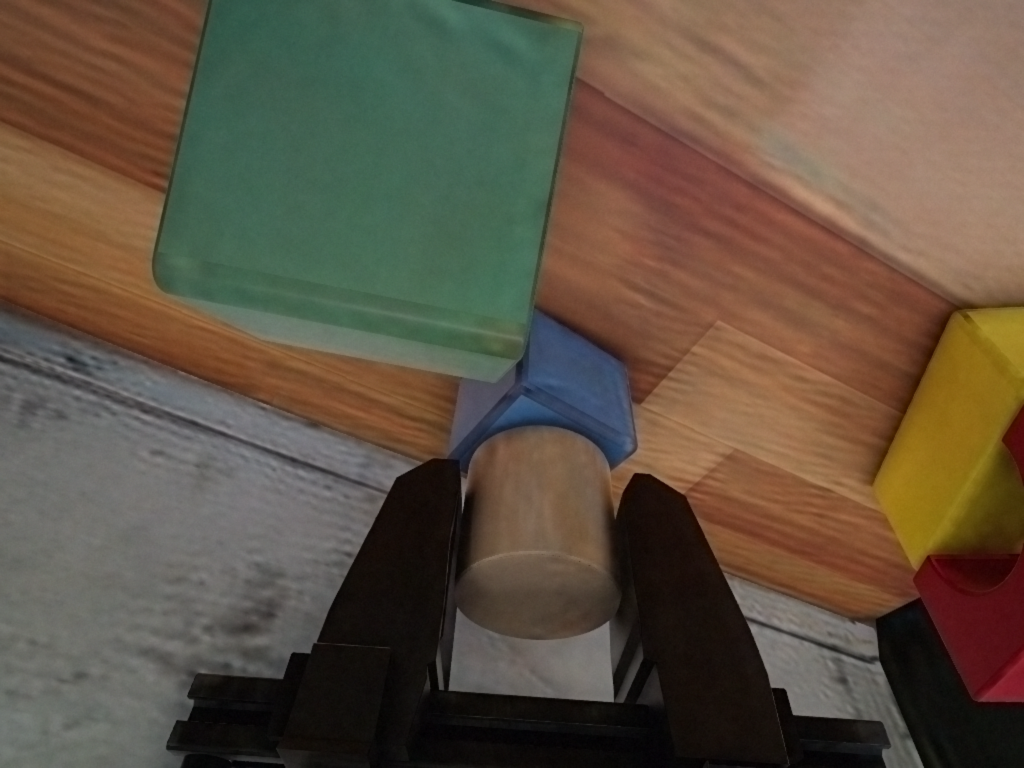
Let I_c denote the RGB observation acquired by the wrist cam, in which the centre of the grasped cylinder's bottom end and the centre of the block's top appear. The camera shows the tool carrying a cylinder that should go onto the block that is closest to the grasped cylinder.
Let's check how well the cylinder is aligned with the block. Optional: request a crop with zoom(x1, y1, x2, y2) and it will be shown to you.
zoom(390, 300, 700, 610)
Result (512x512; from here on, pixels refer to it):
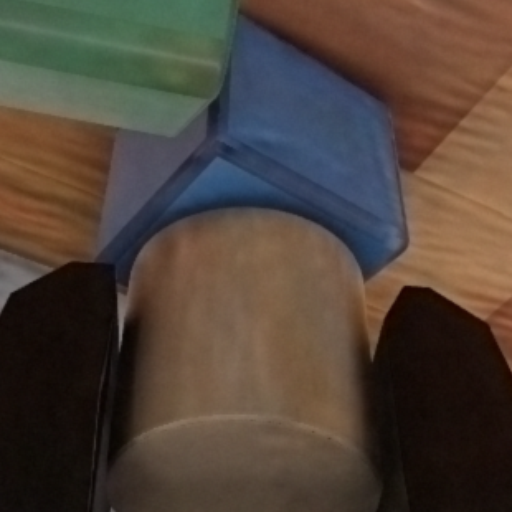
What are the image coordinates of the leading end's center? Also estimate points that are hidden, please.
(246, 286)
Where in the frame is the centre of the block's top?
(247, 262)
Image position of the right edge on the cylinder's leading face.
(362, 289)
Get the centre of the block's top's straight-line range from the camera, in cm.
12.5 cm
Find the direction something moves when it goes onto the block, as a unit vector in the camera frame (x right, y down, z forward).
[0.05, -0.65, 0.75]
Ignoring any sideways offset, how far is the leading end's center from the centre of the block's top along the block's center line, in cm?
0.19 cm
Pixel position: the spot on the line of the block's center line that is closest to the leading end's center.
(247, 273)
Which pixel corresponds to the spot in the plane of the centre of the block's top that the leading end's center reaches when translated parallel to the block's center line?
(246, 274)
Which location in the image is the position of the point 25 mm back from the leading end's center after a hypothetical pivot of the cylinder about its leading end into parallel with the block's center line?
(241, 465)
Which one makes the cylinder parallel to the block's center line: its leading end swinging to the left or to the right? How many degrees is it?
Right, 0.2°
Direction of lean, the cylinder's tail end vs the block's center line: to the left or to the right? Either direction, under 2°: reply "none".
none
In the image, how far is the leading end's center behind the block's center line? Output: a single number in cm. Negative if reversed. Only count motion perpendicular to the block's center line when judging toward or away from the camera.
0.24
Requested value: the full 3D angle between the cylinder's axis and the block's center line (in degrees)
0.2°
